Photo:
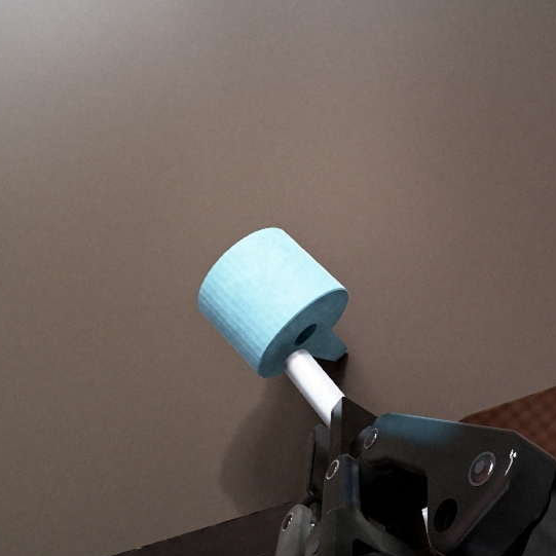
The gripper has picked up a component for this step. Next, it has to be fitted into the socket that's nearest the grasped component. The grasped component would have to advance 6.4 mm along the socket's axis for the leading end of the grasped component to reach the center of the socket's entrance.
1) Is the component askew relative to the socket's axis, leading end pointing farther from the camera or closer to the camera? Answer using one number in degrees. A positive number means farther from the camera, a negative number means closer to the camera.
11
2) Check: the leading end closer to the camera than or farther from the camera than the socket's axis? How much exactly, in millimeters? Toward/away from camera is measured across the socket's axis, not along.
6.8 mm closer
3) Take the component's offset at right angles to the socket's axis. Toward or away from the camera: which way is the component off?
Toward the camera
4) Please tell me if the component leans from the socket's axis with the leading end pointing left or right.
right
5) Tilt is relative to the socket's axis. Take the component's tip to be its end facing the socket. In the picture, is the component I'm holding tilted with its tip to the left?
No
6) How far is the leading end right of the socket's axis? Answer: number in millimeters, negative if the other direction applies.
-10.3
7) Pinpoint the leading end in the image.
x=294, y=359
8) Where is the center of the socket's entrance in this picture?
x=305, y=335
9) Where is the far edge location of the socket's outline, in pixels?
x=308, y=338
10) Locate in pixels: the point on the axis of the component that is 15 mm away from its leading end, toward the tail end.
x=316, y=386
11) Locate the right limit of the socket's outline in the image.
x=316, y=324
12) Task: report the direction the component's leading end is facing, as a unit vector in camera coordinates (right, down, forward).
[-0.58, -0.65, 0.50]
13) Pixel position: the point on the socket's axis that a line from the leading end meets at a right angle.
x=315, y=345
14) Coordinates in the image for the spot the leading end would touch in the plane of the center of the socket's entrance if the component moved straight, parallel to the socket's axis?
x=284, y=348
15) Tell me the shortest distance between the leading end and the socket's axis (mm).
12.3
